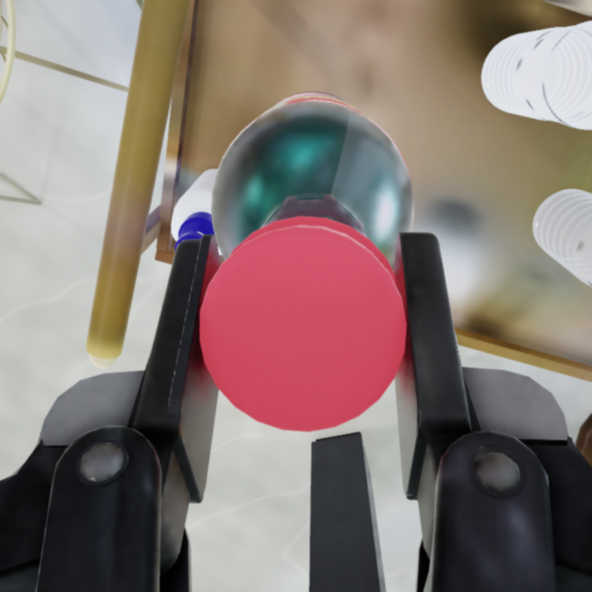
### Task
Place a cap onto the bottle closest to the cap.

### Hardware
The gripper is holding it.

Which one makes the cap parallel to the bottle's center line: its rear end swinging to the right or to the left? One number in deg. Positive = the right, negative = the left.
1.5

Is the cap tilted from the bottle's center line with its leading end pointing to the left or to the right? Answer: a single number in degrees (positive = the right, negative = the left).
1.5

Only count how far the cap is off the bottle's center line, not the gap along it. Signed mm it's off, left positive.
0.7 mm

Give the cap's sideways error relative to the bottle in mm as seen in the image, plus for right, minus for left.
-0.7 mm

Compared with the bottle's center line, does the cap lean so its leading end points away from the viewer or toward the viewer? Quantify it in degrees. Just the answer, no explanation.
12.8° away

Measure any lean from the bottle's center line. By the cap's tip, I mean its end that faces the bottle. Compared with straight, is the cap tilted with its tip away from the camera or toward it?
It's tilted with its tip away from the camera.
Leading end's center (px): [306, 311]
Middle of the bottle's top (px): [312, 266]
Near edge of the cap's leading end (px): [311, 216]
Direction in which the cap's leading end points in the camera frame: [0.05, -0.12, 0.99]
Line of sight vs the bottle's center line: 17.1°
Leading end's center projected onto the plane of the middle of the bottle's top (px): [309, 265]
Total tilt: 12.8°
